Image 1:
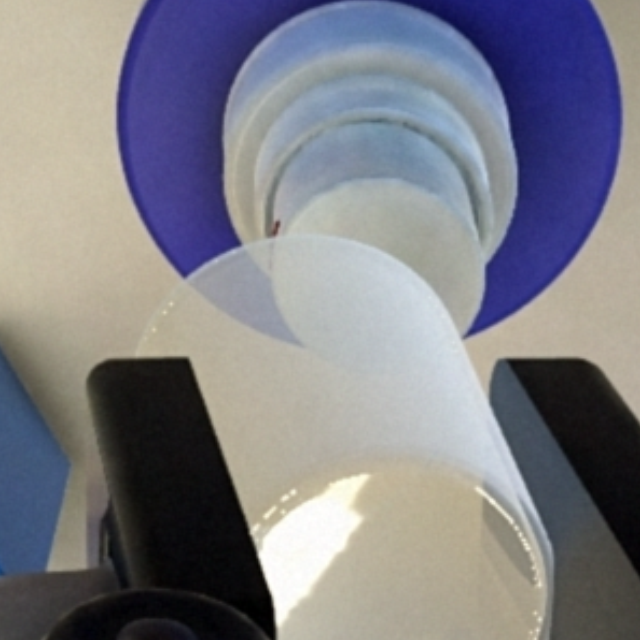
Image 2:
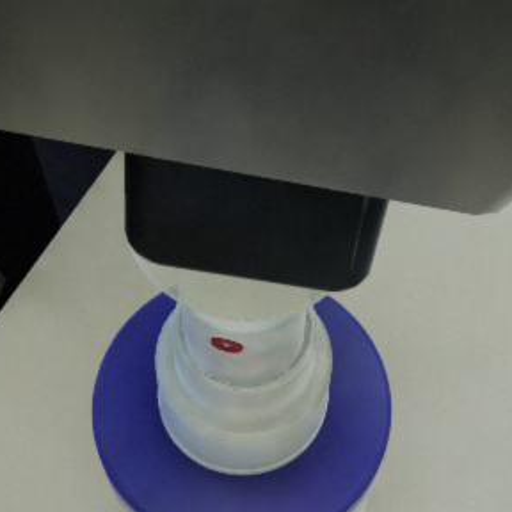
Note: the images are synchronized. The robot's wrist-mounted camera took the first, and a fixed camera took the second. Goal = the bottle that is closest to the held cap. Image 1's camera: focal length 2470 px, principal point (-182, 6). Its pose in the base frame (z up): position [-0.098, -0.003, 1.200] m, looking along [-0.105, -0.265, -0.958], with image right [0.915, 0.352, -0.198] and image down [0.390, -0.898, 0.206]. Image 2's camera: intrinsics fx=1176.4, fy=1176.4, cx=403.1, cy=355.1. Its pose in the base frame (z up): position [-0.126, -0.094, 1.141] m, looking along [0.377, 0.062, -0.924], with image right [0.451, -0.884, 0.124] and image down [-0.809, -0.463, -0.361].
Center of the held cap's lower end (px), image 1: (296, 388)
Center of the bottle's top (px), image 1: (377, 278)
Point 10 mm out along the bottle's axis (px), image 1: (380, 318)
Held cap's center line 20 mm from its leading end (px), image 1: (349, 520)
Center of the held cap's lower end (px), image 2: (241, 227)
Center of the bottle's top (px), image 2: (243, 272)
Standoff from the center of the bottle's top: 24.7 mm
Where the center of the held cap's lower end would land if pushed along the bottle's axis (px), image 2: (242, 316)
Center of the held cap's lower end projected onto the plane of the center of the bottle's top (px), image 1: (300, 283)
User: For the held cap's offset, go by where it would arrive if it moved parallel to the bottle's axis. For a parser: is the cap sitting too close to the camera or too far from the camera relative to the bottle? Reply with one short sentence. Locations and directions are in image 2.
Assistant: It is too close to the camera.
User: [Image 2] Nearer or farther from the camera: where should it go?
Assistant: farther
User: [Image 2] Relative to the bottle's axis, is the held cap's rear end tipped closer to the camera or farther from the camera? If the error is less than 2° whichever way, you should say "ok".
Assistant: Farther
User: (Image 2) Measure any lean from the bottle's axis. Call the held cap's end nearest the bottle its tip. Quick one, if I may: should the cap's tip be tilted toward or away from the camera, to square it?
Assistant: Away
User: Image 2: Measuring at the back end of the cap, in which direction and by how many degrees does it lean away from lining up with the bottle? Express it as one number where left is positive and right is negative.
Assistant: -6.2°
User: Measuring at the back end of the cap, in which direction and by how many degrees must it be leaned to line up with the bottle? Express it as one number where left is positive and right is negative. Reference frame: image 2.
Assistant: +6.2°
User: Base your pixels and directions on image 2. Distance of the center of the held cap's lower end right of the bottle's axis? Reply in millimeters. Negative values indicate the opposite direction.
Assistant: -0.2
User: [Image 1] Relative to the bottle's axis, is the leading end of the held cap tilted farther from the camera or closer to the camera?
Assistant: Closer
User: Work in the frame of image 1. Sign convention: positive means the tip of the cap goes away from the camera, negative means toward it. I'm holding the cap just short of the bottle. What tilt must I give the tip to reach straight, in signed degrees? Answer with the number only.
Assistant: 5.3
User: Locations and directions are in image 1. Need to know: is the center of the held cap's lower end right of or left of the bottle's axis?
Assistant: Left
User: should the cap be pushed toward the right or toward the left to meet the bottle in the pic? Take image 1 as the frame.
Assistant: toward the right
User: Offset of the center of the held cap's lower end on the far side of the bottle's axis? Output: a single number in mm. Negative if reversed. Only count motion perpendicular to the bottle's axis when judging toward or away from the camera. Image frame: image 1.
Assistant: +0.4
